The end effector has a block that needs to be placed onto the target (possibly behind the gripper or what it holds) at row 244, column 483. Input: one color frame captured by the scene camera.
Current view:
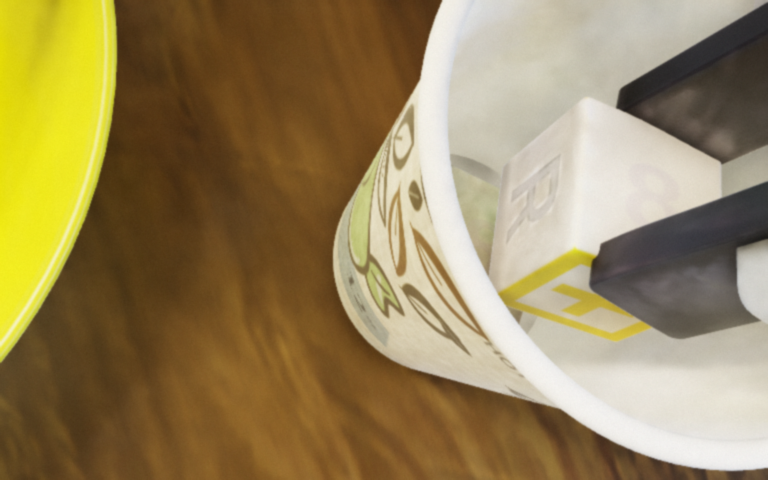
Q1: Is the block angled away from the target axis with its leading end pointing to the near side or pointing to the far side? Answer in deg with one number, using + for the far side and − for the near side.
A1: -9
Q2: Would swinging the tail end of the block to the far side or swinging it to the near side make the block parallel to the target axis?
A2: Near side
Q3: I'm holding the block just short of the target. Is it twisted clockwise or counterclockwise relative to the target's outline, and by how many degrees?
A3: Counterclockwise, 7 degrees.
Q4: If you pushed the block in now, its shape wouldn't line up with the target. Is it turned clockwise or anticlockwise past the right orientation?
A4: It's turned anticlockwise past it.
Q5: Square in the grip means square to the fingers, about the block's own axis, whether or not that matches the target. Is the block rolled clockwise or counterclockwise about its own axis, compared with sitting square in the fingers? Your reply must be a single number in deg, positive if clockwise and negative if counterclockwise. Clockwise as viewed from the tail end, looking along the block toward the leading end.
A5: -6
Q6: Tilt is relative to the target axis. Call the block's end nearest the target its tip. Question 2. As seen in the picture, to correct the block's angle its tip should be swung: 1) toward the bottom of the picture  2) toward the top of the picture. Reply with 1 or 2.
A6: 2
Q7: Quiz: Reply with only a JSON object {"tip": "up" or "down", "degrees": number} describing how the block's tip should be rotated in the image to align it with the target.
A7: {"tip": "up", "degrees": 8}
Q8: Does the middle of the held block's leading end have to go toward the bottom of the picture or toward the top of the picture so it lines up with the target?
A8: Up
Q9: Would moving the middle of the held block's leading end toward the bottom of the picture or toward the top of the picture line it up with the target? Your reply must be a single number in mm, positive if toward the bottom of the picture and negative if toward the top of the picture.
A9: -7.0
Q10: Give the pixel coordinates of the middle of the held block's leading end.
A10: (557, 253)
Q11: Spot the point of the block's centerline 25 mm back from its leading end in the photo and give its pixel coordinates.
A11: (640, 204)
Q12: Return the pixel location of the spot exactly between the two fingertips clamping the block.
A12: (641, 211)
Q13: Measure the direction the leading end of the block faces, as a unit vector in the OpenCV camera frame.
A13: [-0.38, 0.35, 0.86]
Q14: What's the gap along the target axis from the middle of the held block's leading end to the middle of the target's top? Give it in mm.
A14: 32.1 mm
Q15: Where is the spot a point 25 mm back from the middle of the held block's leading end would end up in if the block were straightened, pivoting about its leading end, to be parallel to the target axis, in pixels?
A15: (630, 230)
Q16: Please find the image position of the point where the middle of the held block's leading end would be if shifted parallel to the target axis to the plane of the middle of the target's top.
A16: (490, 274)
